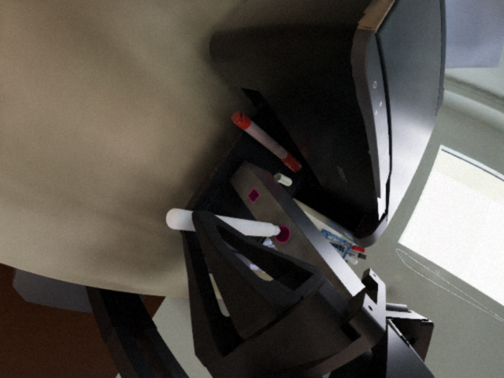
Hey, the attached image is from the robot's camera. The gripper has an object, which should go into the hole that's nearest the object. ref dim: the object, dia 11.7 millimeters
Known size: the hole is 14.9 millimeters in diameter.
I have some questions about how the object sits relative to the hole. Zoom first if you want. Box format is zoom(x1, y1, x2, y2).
zoom(230, 190, 330, 290)
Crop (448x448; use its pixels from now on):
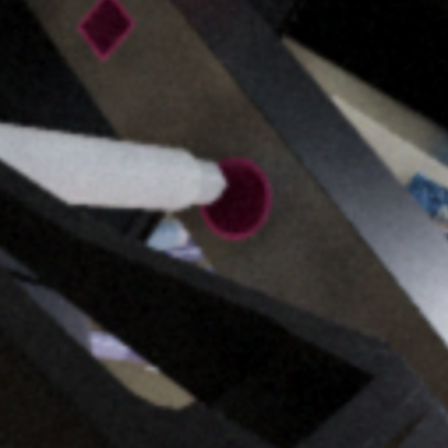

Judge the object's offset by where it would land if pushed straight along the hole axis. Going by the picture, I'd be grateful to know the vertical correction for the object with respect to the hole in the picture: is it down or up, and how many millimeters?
Down, 2.8 mm

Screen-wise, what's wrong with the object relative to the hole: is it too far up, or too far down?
It's too far up on the screen.

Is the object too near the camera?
No

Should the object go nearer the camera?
Yes

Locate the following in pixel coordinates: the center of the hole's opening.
[234, 198]

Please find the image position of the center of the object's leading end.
[223, 184]

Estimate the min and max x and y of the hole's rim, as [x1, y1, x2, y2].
[204, 162, 266, 234]

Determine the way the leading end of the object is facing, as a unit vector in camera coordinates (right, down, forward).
[0.61, 0.19, 0.77]

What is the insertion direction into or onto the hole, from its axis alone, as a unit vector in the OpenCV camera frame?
[0.61, 0.20, 0.77]

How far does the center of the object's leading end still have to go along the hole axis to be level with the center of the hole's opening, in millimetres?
0.9 mm

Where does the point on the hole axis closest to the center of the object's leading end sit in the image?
[232, 198]

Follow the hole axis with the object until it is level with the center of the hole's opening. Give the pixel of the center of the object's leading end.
[225, 184]
